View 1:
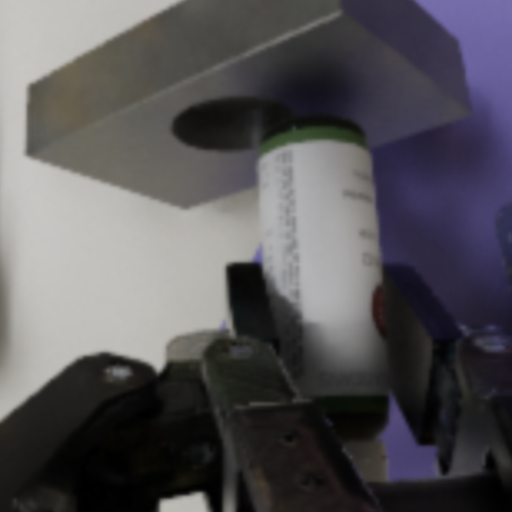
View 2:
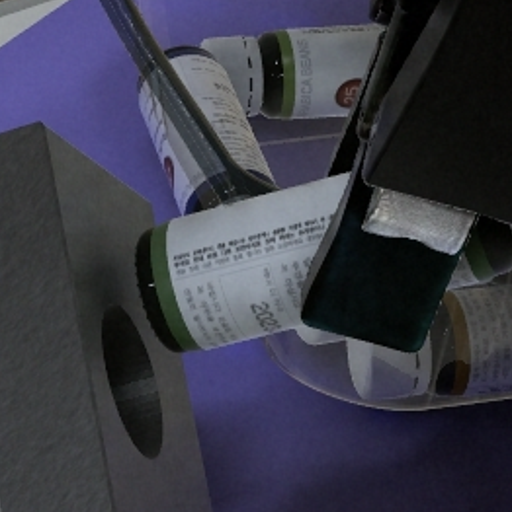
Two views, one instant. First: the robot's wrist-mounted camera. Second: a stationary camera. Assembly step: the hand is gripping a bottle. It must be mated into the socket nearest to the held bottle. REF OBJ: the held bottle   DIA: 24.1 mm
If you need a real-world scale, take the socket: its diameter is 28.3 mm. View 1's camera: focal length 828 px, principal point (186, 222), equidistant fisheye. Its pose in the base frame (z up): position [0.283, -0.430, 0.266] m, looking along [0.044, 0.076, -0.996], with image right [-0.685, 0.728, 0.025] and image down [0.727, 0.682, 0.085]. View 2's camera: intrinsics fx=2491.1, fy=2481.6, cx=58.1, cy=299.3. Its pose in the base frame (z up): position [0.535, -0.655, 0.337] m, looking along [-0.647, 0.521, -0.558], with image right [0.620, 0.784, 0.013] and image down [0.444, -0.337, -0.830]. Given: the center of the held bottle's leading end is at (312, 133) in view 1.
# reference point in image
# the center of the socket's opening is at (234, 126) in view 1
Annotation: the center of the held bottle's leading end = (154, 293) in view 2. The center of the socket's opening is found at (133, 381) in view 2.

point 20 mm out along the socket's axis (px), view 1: (240, 210)
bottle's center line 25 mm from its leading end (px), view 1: (320, 245)
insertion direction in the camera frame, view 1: [-0.04, -0.95, 0.32]
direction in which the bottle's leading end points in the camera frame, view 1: [-0.02, -0.95, 0.31]
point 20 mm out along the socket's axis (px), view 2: (240, 352)
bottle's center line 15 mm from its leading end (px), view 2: (233, 273)
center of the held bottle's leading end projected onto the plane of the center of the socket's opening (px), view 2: (127, 300)
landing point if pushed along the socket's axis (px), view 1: (309, 111)
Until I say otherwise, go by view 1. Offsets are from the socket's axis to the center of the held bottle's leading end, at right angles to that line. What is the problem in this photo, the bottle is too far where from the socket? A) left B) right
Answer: B
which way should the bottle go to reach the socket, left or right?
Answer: left
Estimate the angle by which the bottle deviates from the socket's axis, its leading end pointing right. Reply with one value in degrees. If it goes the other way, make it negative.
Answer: 1
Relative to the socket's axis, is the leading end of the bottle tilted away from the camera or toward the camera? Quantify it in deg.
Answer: toward, 1°
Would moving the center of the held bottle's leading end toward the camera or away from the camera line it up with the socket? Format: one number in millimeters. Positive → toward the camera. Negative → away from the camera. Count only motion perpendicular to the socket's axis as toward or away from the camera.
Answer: -4.3
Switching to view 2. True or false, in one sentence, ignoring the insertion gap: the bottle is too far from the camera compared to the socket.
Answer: True, it is too far from the camera.
